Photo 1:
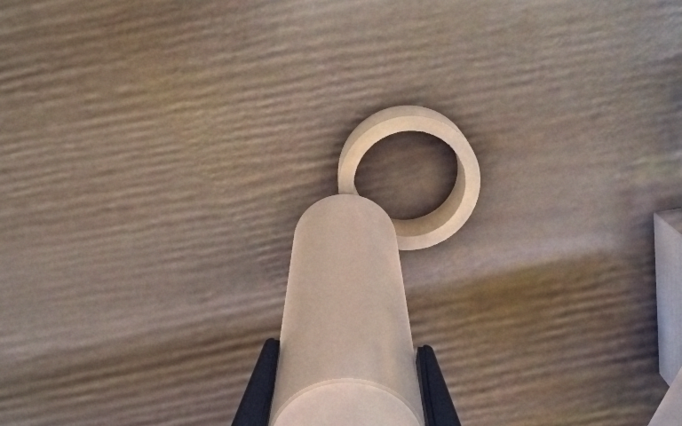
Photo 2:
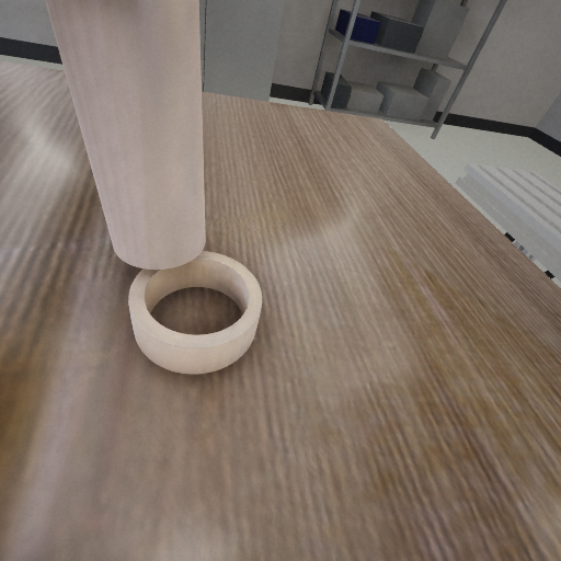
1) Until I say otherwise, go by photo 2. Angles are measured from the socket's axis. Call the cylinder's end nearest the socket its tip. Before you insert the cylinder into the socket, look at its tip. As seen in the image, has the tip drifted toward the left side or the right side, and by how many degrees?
The right side, 3 degrees

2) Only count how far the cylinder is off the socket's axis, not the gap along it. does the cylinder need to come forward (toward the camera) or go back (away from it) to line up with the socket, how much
forward, 22.2 mm

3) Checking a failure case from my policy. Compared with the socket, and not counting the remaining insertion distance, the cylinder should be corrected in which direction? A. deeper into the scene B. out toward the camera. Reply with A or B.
B

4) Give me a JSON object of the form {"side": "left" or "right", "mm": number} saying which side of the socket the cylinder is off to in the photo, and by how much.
{"side": "left", "mm": 11.6}

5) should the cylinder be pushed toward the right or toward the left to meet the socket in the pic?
toward the right
